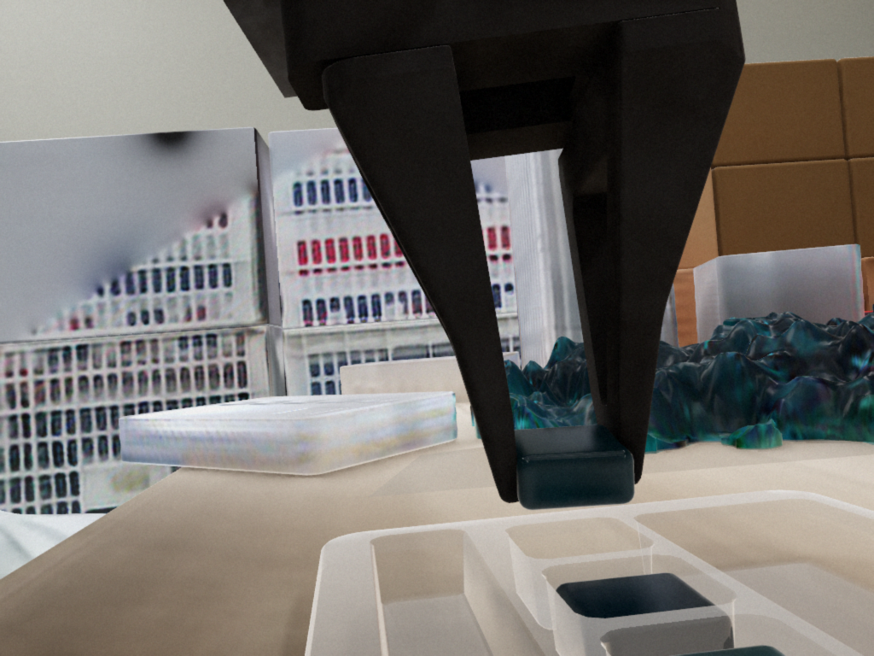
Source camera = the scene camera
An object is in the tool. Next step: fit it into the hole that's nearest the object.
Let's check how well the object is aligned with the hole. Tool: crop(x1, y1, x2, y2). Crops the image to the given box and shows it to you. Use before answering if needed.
crop(470, 350, 720, 600)
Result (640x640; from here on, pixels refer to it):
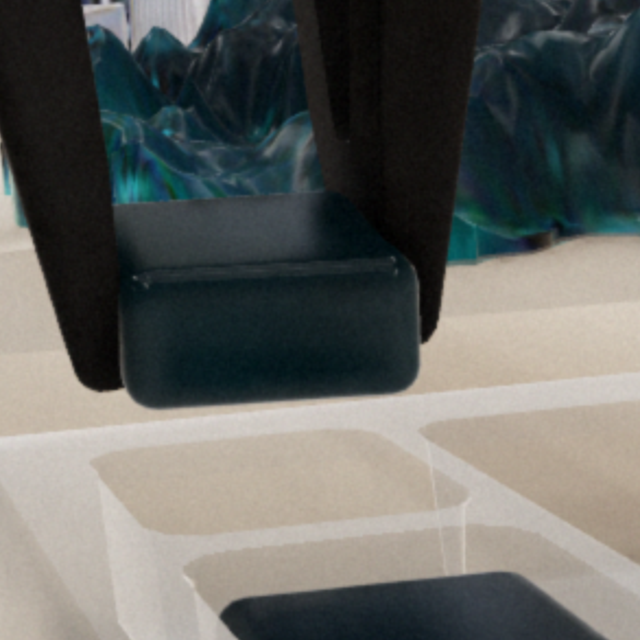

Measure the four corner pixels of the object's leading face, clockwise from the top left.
(94, 324), (351, 307), (427, 402), (130, 421)

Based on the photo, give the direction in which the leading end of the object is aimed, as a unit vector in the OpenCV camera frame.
[0.06, 0.99, 0.13]

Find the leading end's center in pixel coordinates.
(249, 360)

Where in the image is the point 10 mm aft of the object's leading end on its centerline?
(244, 226)

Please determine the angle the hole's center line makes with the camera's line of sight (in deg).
75

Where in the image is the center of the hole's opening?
(269, 477)

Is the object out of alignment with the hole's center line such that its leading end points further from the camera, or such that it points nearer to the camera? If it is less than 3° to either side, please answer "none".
further

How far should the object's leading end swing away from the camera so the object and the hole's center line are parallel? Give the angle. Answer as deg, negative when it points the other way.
-8

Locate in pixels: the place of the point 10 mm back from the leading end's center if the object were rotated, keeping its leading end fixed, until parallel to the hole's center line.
(238, 222)

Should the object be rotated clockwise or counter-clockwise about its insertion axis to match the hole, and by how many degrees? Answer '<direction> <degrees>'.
counter-clockwise 6

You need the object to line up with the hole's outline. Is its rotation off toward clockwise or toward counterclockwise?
It's off toward clockwise.

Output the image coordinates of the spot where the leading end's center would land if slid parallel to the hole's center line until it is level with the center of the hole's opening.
(257, 469)

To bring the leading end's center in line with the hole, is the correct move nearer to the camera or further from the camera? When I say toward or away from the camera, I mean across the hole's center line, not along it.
nearer

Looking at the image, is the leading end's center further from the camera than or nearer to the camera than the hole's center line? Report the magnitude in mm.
2.2 mm further

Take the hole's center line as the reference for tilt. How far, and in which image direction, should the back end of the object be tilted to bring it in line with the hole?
2° to the left

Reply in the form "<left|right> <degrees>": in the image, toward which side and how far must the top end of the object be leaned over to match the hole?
left 2

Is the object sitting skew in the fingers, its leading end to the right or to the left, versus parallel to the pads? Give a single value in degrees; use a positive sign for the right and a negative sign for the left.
-4

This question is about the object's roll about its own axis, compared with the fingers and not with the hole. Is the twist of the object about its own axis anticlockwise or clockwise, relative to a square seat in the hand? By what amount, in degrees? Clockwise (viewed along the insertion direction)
2° anticlockwise
